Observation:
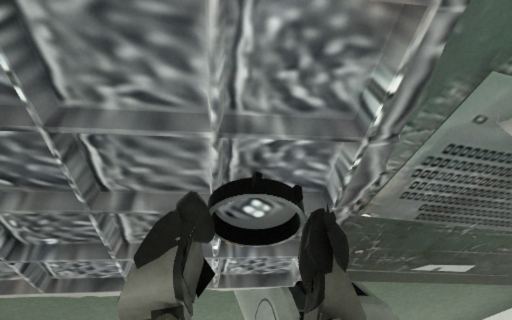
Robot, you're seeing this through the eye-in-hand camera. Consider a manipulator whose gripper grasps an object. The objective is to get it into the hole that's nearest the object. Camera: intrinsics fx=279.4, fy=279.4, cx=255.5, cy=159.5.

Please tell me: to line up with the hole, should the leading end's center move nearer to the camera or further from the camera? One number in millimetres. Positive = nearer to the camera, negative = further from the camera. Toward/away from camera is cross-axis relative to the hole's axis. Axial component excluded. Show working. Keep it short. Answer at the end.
Leading end at (255, 203), hole at (282, 180)
Gap along the axis ≈ 10.8 mm
Pushed straight in, it lands at (254, 186)
Its miss has a component of 3.2 px further from the camera
Scale that way ≈ 1.22 px/mm
Offset = 3.2 / 1.22 = 2.6 mm
Answer: +2.6
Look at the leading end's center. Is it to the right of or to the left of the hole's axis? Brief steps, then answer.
Leading end at (255, 203), hole at (282, 180)
Gap along the axis ≈ 10.8 mm
Pushed straight in, it lands at (254, 186)
Its miss has a component of 28.5 px to the left
Scale that way ≈ 1.91 px/mm
Offset = 28.5 / 1.91 = 14.9 mm
Answer: left
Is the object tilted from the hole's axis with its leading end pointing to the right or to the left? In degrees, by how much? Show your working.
Leading end at (255, 203)
10 mm back along its center line: (255, 220)
If it were straight, that would be at (256, 220)
The difference has a component of 1.5 px to the left
At about 2.1 px/mm, that's 1.5 / 2.1 = 0.7 mm
Its tail end leans asin(0.7 / 10) = 4° that way, so its leading end points to the right
Answer: 4° right
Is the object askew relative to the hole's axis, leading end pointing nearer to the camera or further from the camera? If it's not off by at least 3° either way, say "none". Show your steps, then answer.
Leading end at (255, 203)
10 mm back along its center line: (255, 220)
If it were straight, that would be at (256, 220)
The difference has a component of 0.1 px further from the camera
At about 1.15 px/mm, that's 0.1 / 1.15 = 0.1 mm
Its tail end leans asin(0.1 / 10) = 1° that way, so its leading end points nearer to the camera
Answer: none
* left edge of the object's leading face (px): (212, 206)
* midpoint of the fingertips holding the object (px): (256, 209)
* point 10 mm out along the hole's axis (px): (284, 195)
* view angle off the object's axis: 55°
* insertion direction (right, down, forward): [-0.07, -0.71, 0.70]
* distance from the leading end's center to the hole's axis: 15.2 mm
